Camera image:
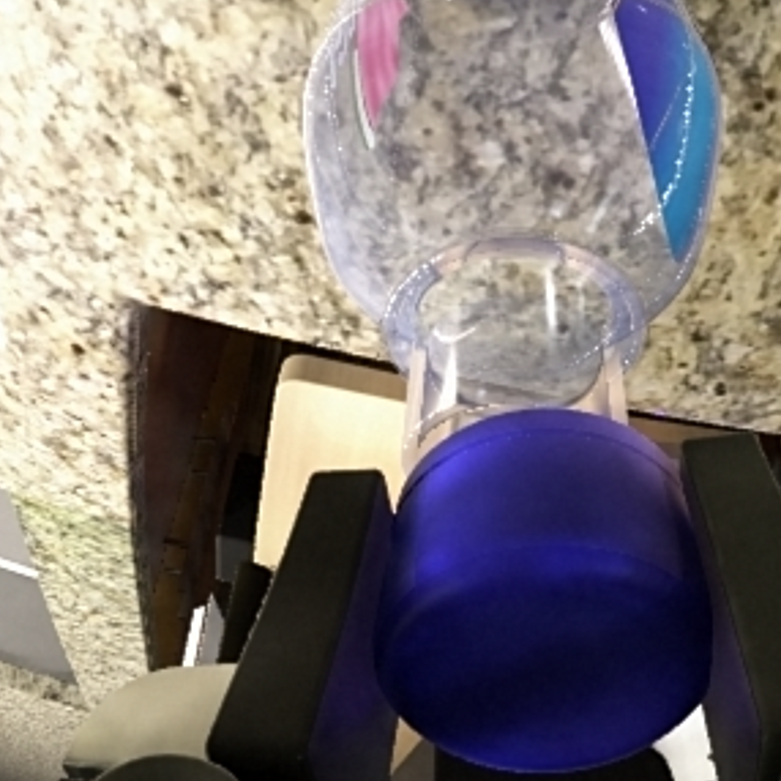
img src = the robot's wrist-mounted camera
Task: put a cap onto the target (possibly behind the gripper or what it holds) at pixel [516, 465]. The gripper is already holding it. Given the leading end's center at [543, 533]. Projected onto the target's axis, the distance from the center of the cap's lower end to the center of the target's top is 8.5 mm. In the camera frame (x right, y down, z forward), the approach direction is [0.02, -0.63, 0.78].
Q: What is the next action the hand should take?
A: Swing the cap's tail end 22° away from the camera, pivoting on its leading end. Move the cap 2.9 mm left. Then push it straight on.

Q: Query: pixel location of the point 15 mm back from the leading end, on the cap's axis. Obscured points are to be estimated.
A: [547, 634]

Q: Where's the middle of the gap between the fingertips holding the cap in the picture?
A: [543, 533]

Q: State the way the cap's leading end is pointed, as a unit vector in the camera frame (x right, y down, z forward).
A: [0.03, -0.28, 0.96]

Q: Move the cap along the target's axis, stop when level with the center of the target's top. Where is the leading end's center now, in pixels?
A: [542, 466]

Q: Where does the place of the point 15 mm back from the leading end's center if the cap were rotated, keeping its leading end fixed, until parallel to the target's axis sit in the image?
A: [545, 667]
